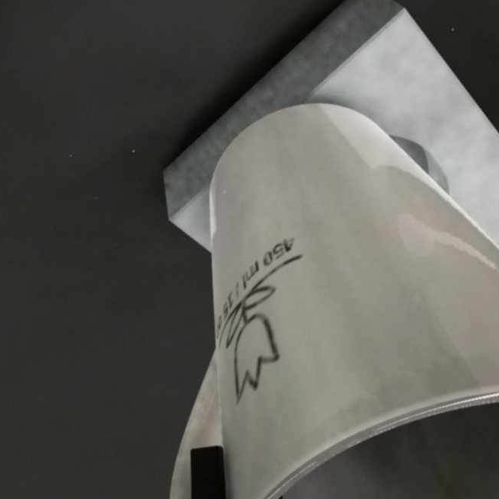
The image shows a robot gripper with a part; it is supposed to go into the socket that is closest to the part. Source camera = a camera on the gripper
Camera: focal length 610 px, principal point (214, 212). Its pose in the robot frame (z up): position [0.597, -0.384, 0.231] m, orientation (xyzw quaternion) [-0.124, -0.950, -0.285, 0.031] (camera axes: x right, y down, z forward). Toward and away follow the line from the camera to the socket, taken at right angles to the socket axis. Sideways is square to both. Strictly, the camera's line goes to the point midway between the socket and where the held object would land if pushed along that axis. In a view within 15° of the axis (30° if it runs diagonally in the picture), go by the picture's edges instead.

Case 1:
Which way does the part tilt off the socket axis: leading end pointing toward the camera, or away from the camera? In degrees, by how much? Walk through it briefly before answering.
If it were straight, the part would be seen about 34° from end-on
It's seen about 35° from end-on
Its rear end leans 35 - 34 = 1° away from the camera, so its leading end points toward the camera
=> 1° toward

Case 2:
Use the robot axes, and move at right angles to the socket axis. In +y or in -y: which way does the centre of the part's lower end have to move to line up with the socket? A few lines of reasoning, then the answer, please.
Move right ≈ 12.8 mm, along [-0.96, -0.29, 0.00]
Move away from the camera ≈ 29.4 mm, along [-0.29, 0.96, 0.00]
y: 12.8 × -0.29 + 29.4 × 0.96 = 24.5 mm
=> +y

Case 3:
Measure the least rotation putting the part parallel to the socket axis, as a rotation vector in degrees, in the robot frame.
[1, -2, 0]

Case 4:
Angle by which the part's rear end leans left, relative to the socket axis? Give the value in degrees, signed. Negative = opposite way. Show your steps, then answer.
Leading end at (303, 189)
50 mm back along its center line: (341, 277)
If it were straight, that would be at (345, 274)
The difference has a component of 5.4 px left
At about 3.41 px/mm, that's 5.4 / 3.41 = 1.6 mm
Its rear end leans asin(1.6 / 50) = 2° that way, so its leading end points right
=> 2

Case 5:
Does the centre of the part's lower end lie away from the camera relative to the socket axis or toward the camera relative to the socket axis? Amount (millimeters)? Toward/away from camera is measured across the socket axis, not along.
29.4 mm toward

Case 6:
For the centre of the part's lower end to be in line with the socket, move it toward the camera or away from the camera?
away

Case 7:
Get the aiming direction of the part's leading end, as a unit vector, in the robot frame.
[-0.03, -0.02, -1.00]

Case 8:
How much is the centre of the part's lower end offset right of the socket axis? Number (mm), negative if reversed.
-12.8

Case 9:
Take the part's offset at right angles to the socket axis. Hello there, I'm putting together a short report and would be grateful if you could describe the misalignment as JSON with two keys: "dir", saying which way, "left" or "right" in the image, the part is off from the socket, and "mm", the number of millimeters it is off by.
{"dir": "left", "mm": 12.8}

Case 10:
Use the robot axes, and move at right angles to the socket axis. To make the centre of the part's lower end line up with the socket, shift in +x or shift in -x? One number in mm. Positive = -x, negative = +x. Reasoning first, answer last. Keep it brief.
Move right ≈ 12.8 mm, along [-0.96, -0.29, 0.00]
Move away from the camera ≈ 29.4 mm, along [-0.29, 0.96, 0.00]
x: 12.8 × -0.96 + 29.4 × -0.29 = -20.8 mm
=> 20.8
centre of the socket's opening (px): (359, 219)
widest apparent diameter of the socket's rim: 190 px
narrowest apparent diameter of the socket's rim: 146 px
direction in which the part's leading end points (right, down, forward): [-0.11, -0.55, 0.83]
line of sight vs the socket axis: 39°
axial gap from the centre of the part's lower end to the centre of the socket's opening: 6.3 mm
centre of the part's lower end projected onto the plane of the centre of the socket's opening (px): (299, 180)
